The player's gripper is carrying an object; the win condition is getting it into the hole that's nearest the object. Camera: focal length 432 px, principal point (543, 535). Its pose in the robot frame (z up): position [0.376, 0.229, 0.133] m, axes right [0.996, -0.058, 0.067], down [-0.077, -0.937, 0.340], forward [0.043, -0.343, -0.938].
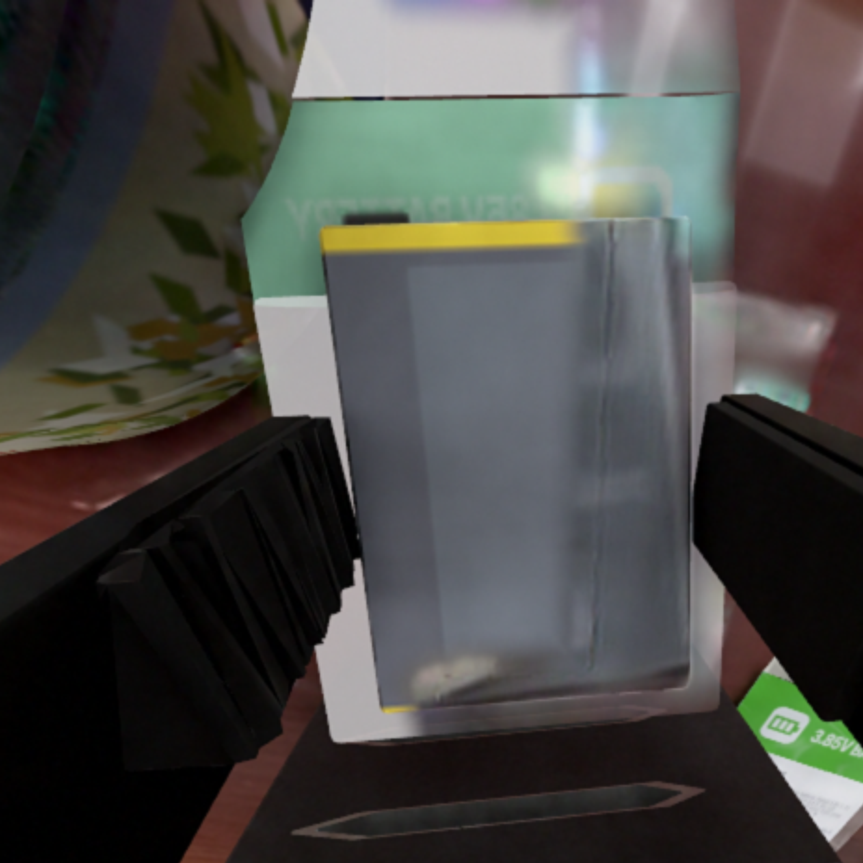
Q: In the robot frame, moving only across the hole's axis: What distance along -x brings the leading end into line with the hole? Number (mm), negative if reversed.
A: 8

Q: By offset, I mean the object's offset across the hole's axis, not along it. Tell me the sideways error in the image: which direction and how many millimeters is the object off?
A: Right, 8 mm

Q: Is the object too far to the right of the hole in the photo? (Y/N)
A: Y

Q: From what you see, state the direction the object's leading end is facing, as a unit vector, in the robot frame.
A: [0.00, -0.98, 0.19]

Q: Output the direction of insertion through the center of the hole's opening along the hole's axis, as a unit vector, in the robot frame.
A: [0.00, -1.00, 0.00]

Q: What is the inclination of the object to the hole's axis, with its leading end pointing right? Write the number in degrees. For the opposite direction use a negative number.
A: -1

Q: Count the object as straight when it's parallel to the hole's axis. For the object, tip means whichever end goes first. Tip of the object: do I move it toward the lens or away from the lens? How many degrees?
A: Away from the lens, 11°

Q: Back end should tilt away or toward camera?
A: toward
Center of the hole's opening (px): (503, 810)
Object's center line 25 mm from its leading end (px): (523, 616)
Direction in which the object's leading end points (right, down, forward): [0.07, 0.98, 0.16]
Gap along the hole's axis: 23 mm
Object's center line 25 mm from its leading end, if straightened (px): (523, 627)
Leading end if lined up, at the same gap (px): (493, 732)
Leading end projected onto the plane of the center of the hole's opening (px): (539, 807)
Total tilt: 11°
